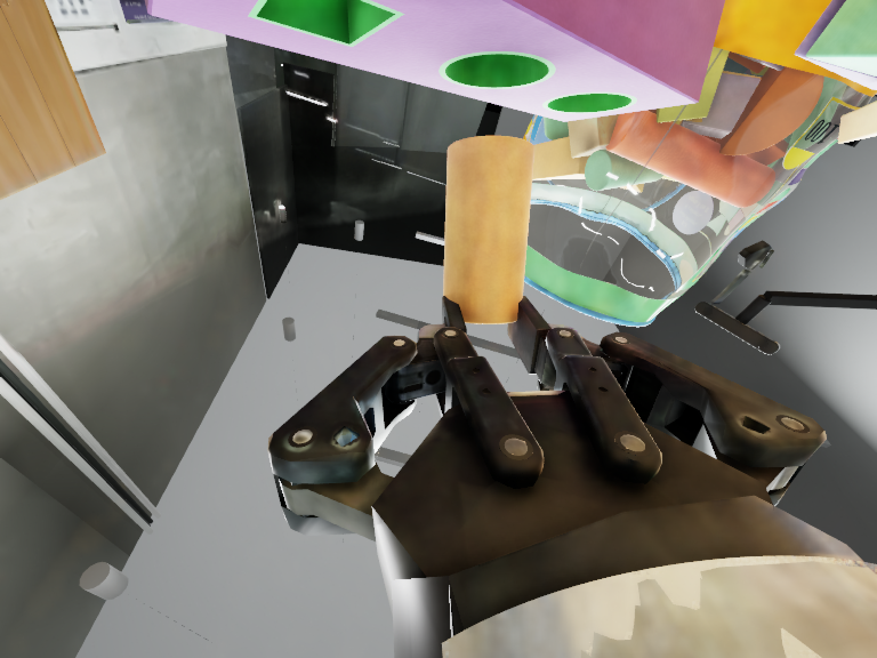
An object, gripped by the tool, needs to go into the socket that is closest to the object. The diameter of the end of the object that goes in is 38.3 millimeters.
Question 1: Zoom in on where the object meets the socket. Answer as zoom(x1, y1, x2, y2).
zoom(310, 0, 720, 410)
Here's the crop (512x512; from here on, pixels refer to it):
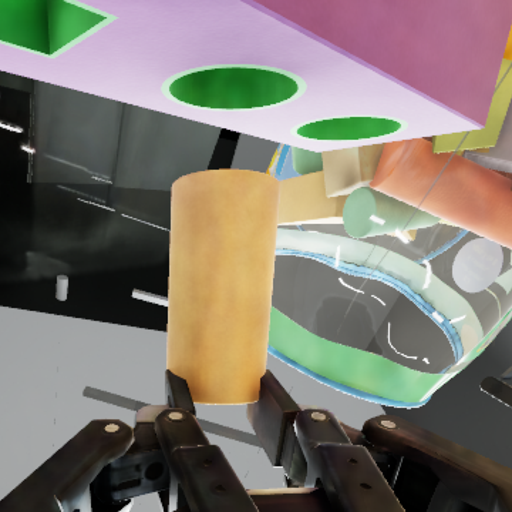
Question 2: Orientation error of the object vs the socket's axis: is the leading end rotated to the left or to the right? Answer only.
left
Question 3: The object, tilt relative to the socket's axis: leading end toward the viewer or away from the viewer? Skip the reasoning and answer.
away
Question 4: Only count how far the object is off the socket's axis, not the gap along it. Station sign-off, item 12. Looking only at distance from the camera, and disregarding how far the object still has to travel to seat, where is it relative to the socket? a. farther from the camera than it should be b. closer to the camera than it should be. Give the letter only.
a
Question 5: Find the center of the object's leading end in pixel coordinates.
(225,185)
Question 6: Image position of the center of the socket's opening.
(232,91)
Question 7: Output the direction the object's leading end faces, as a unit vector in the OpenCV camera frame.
[0.02, -0.97, -0.23]
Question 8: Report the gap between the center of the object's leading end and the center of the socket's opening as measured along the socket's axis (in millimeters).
26.4 mm
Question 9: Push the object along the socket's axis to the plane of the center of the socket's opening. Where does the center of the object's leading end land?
(232,95)
